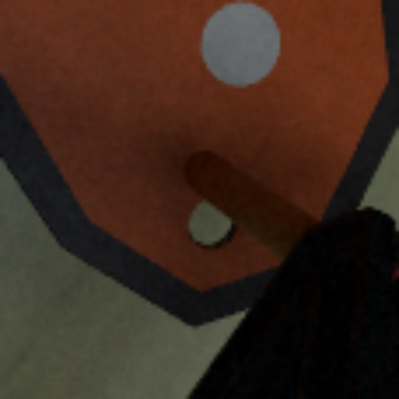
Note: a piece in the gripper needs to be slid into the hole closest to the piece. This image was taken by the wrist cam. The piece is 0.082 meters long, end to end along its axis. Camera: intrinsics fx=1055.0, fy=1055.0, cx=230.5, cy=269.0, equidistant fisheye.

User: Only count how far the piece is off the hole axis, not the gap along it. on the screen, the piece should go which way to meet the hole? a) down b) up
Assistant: a

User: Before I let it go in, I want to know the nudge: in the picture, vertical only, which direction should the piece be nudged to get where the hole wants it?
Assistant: Down

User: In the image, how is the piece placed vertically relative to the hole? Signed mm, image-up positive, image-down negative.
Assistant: +11.6 mm

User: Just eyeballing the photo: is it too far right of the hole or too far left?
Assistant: It's too far left.

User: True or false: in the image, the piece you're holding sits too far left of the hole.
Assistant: True

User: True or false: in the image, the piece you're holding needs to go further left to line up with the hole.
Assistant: False

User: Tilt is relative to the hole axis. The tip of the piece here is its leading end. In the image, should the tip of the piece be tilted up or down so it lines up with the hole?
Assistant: down
